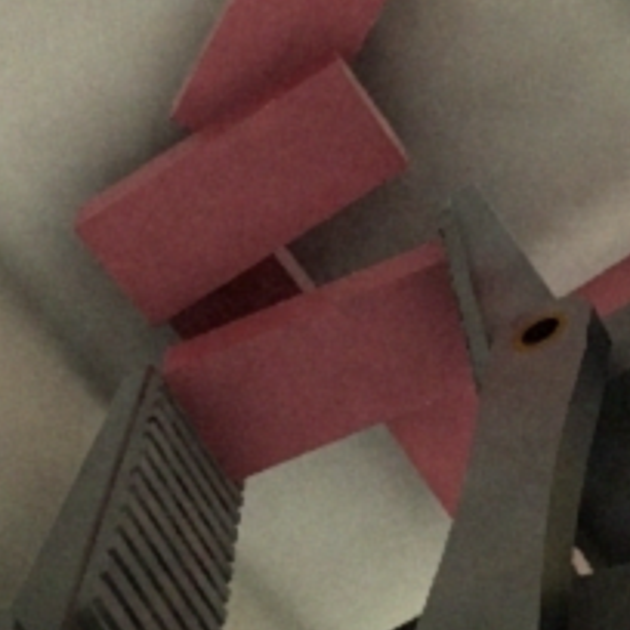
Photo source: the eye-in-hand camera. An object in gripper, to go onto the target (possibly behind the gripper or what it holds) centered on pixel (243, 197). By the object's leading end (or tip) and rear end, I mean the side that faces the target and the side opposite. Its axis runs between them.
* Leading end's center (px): [335, 347]
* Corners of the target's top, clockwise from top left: [69, 229], [336, 58], [412, 167], [153, 331]
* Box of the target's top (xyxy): [69, 58, 412, 331]
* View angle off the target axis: 26.1 deg
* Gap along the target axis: 3.8 mm
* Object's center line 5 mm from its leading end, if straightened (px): [338, 366]
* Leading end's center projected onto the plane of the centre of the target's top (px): [334, 333]
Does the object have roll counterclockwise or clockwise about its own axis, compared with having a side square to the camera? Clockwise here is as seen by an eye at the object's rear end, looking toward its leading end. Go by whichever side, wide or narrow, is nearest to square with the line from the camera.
Counterclockwise
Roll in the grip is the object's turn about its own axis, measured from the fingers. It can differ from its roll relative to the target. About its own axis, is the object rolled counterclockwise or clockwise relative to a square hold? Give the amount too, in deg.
7.9 deg clockwise
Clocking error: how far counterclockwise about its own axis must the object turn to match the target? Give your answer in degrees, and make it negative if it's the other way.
11.3
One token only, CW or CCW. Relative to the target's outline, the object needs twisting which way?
CCW
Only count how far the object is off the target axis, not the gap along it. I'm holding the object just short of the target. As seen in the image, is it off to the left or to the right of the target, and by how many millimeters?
To the right, 12.3 mm
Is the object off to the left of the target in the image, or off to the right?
It's off to the right.
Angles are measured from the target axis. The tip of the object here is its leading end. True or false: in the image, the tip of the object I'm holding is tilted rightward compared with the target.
True
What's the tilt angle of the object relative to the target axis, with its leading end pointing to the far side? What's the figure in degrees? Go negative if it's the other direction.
4.3
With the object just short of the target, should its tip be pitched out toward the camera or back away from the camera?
Out toward the camera
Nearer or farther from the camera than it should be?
farther
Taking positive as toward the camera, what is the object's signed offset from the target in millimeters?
-23.6 mm
